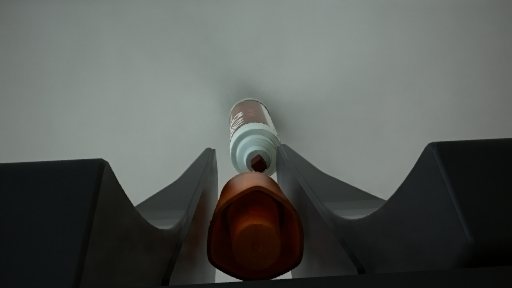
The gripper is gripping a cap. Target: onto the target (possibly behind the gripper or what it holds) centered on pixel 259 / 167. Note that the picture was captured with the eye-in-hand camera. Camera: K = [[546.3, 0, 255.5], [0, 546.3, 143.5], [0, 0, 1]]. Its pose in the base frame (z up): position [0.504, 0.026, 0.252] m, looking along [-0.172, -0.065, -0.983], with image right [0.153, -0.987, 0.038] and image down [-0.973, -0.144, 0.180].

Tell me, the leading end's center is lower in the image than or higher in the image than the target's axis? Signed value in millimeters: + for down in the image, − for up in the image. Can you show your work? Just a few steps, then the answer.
Leading end at (251, 202), target at (259, 167)
Gap along the axis ≈ 28.3 mm
Pushed straight on, it lands at (248, 174)
Its miss has a component of 7.1 px down in the image
Scale that way ≈ 3.4 px/mm
Offset = 7.1 / 3.4 = 2.1 mm
=> 2.1

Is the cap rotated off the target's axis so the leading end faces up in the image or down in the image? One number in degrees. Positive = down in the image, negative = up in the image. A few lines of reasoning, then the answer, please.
Leading end at (251, 202)
20 mm back along its center line: (254, 231)
If it were straight, that would be at (254, 231)
The difference has a component of 0.1 px down in the image
At about 4.77 px/mm, that's 0.1 / 4.77 = 0.0 mm
Its tail end leans asin(0.0 / 20) = 0° that way
=> 0

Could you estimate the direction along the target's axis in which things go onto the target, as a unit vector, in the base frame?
[0.00, 0.00, -1.00]

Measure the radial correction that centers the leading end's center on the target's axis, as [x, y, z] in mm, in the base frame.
[2.5, -2.7, 0.0]

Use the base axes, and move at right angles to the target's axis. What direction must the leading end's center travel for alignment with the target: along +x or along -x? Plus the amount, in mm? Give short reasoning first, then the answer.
Move right ≈ 3.1 mm, along [0.15, -0.99, 0.00]
Move down in the image ≈ -2.1 mm, along [-0.99, -0.15, 0.00]
x: 3.1 × 0.15 + -2.1 × -0.99 = 2.5 mm
=> +x, 2.5 mm

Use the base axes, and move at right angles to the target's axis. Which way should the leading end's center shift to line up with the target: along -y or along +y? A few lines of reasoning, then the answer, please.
Move right ≈ 3.1 mm, along [0.15, -0.99, 0.00]
Move down in the image ≈ -2.1 mm, along [-0.99, -0.15, 0.00]
y: 3.1 × -0.99 + -2.1 × -0.15 = -2.8 mm
=> -y
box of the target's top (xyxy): [250, 158, 268, 175]
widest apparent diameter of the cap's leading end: 65 px
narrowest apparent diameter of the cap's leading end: 62 px
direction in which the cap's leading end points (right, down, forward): [-0.04, -0.18, 0.98]
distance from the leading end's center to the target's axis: 3.7 mm
